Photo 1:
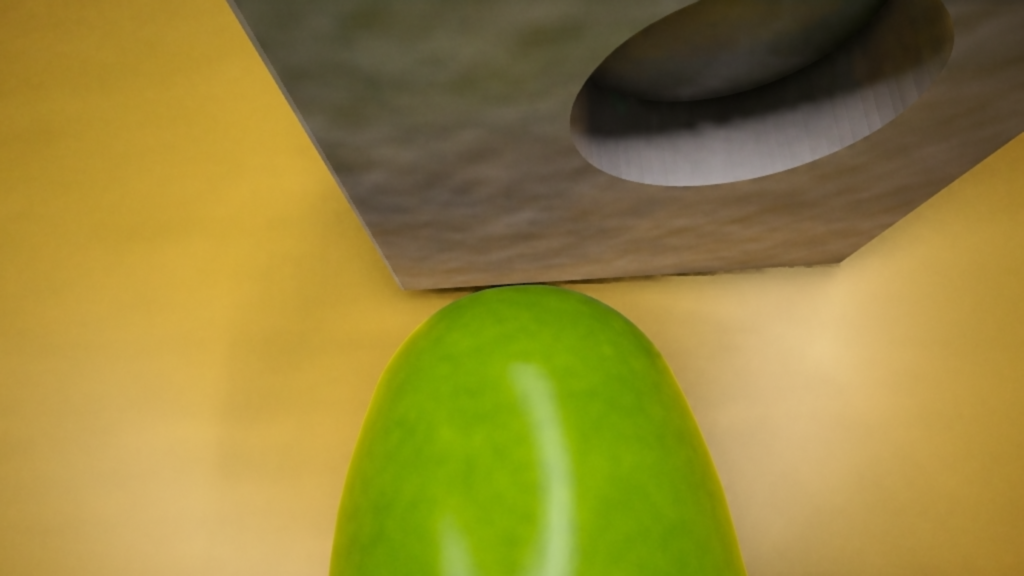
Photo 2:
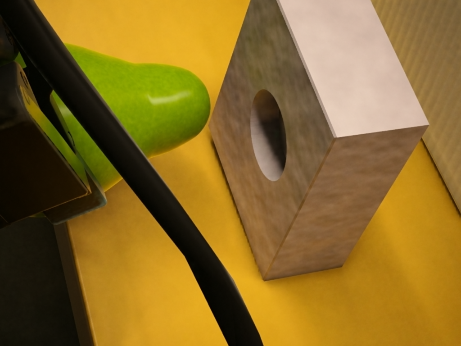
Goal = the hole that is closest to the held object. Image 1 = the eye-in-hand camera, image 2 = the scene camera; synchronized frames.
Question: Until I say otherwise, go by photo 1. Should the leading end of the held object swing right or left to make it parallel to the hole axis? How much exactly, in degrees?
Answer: left, 1°
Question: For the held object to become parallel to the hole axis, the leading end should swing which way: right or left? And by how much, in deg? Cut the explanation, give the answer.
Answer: left, 1°
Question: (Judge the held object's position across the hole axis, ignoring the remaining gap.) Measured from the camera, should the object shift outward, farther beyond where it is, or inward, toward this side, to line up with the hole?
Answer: Inward
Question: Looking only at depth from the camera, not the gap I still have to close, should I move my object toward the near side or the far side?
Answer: Toward the near side.
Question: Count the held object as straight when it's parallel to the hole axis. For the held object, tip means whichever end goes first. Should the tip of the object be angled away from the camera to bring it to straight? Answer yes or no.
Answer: yes
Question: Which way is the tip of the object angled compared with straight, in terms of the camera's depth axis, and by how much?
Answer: Toward the camera, 5°
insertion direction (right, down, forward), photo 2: [0.93, -0.14, 0.34]
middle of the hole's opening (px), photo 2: [267, 135]
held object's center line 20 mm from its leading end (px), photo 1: [530, 499]
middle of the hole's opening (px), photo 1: [745, 106]
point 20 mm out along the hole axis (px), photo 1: [782, 296]
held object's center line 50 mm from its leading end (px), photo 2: [83, 120]
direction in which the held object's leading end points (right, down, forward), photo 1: [-0.06, -0.97, 0.21]
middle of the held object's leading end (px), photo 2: [207, 99]
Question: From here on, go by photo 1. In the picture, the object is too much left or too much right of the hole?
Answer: Too much left
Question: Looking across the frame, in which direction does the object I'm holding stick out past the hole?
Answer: To the left.
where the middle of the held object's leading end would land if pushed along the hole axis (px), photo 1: [508, 149]
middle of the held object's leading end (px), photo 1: [518, 293]
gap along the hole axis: 16.4 mm
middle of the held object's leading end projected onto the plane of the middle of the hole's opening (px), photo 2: [245, 95]
